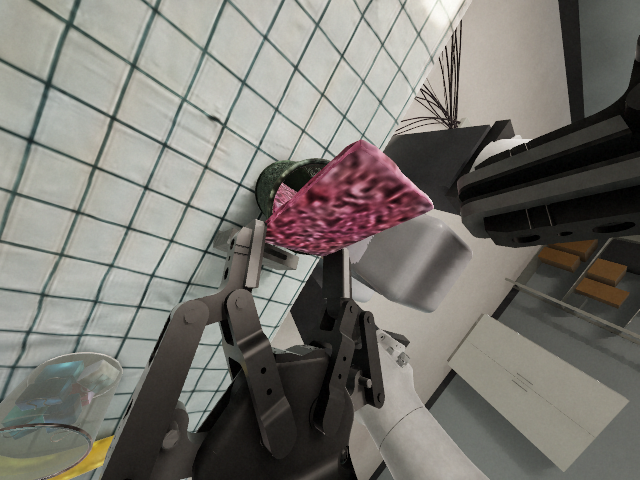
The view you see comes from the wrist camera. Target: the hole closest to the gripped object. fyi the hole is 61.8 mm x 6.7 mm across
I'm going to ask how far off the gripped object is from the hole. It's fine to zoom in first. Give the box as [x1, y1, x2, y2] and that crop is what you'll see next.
[160, 70, 530, 440]
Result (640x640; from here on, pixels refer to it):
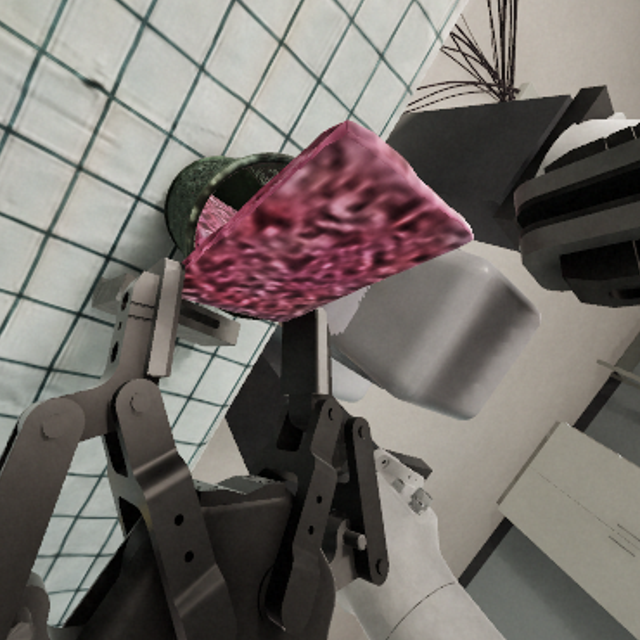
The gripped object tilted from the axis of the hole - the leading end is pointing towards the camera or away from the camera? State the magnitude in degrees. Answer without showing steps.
2° away
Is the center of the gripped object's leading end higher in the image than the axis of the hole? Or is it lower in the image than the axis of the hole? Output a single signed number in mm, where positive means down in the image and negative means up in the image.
+1.6
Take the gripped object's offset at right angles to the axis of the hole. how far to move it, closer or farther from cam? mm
farther, 29.7 mm
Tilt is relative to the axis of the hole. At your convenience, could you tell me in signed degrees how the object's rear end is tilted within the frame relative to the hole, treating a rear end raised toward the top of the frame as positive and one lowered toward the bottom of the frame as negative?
+13°
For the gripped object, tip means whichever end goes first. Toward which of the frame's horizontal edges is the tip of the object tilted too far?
Toward the bottom edge
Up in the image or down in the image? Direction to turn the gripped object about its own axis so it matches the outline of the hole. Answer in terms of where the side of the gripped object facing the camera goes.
Up
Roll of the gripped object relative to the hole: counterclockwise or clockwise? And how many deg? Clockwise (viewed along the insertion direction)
7° counterclockwise
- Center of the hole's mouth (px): (182, 310)
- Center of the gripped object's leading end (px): (227, 306)
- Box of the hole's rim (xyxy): [138, 287, 220, 329]
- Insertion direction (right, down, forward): [-0.71, 0.12, 0.70]
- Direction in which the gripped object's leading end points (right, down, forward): [-0.63, 0.34, 0.70]
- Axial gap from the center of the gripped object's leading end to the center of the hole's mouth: 87.2 mm
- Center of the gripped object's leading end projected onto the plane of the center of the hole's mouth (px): (140, 320)
